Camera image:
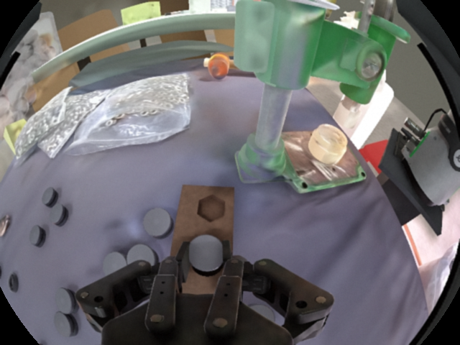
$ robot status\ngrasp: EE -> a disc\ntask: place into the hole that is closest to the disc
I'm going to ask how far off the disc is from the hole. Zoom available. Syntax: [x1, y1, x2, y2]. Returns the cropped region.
[160, 210, 260, 310]
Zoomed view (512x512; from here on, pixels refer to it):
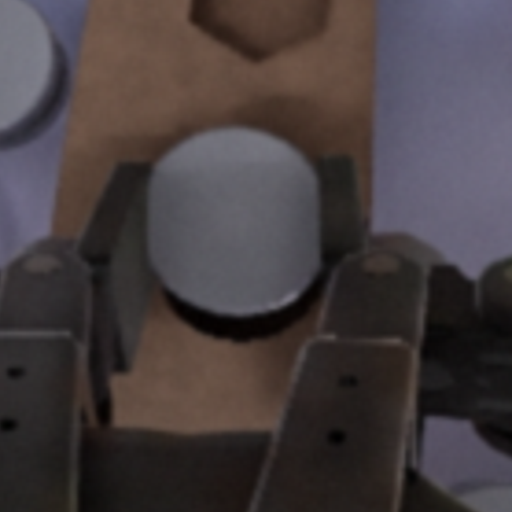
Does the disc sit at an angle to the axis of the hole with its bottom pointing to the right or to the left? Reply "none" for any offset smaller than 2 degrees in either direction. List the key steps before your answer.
Bottom at (242, 228)
10 mm back along its center line: (236, 222)
If it were straight, that would be at (237, 218)
The difference has a component of 0.1 px to the left
At about 5.57 px/mm, that's 0.1 / 5.57 = 0.0 mm
Its upper end leans asin(0.0 / 10) = 0° that way
=> none
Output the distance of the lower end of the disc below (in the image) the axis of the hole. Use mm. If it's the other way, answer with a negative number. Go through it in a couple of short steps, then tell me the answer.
Bottom at (242, 228), hole at (238, 254)
Gap along the axis ≈ 4.4 mm
Pushed straight in, it lands at (244, 232)
Its miss has a component of 21.8 px toward the top of the picture
Scale that way ≈ 4.93 px/mm
Offset = 21.8 / 4.93 = 4.4 mm
=> -4.4
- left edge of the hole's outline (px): (149, 248)
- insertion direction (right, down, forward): [-0.03, 0.60, 0.80]
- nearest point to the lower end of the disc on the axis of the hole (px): (236, 250)
